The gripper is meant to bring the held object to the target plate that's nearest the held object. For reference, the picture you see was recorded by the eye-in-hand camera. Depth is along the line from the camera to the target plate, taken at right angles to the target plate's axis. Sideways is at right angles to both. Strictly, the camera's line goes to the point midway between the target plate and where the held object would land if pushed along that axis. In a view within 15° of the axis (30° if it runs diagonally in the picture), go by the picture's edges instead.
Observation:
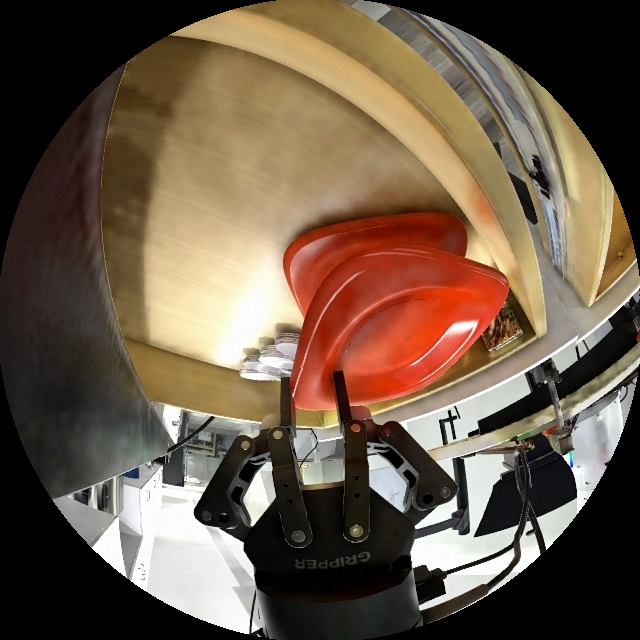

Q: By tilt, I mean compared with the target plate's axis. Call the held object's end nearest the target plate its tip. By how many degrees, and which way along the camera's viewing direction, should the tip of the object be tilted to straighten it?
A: 2° toward the camera

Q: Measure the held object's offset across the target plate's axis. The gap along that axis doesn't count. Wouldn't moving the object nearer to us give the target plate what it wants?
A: No

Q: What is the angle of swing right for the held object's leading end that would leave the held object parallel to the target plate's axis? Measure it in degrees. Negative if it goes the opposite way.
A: 11
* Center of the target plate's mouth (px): (382,296)
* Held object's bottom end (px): (398,340)
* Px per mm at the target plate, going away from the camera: 0.7
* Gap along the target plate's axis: 56.3 mm
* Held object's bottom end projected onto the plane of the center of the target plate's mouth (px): (381,283)
